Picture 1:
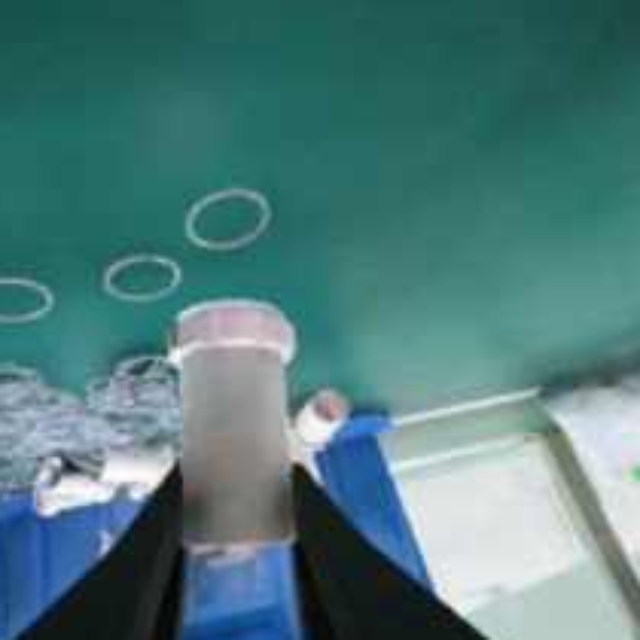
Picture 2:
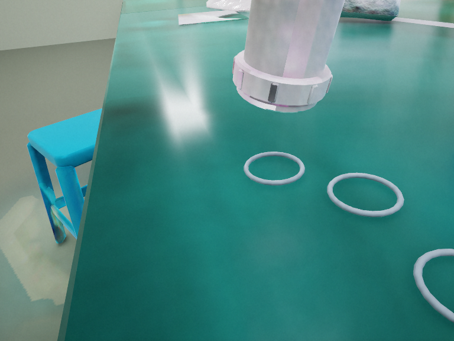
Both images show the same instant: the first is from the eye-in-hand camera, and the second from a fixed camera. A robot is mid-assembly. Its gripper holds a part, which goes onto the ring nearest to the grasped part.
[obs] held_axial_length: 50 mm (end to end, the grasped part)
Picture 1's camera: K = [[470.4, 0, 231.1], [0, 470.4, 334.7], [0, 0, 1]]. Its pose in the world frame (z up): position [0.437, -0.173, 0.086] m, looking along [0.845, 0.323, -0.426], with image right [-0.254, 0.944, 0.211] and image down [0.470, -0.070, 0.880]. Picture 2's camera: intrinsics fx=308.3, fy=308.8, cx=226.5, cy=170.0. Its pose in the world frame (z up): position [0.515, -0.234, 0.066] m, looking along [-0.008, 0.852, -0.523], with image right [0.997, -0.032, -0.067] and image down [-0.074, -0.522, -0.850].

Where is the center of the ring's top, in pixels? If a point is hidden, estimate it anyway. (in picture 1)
(227, 222)
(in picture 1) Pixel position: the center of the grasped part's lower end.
(229, 319)
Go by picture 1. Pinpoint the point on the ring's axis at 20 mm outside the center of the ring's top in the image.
(243, 281)
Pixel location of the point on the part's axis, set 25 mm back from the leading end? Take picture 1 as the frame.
(234, 421)
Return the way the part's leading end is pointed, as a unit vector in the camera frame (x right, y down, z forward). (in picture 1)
[-0.04, -0.95, 0.32]
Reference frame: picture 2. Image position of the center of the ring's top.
(273, 165)
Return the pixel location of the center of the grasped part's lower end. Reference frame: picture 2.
(276, 94)
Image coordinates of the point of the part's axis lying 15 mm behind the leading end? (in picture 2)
(286, 47)
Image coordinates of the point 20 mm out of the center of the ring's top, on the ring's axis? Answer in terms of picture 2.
(274, 118)
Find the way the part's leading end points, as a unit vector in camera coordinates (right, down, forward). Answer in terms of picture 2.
[-0.10, 0.77, 0.62]
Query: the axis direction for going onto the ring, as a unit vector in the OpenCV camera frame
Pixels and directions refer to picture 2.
[0.07, 0.85, 0.52]
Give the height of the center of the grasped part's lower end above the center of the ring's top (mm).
31.3
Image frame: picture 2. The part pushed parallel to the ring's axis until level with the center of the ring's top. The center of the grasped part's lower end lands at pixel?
(275, 174)
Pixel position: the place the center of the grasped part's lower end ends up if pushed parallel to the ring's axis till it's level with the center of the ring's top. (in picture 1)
(205, 220)
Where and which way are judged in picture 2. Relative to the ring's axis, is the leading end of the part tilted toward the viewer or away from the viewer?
Away
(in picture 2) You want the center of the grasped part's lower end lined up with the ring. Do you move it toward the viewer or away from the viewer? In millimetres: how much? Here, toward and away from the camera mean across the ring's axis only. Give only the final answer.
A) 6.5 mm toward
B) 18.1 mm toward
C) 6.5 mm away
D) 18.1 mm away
C
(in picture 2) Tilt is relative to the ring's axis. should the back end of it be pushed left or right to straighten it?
left
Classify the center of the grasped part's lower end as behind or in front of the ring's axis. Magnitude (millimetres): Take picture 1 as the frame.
3.1 mm in front
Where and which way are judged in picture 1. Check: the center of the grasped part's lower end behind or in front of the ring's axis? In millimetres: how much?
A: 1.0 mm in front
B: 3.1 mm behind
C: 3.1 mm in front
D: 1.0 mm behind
C
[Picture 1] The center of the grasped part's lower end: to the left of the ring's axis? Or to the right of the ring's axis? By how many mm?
5.8 mm left
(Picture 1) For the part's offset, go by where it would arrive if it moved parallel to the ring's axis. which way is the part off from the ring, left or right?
left
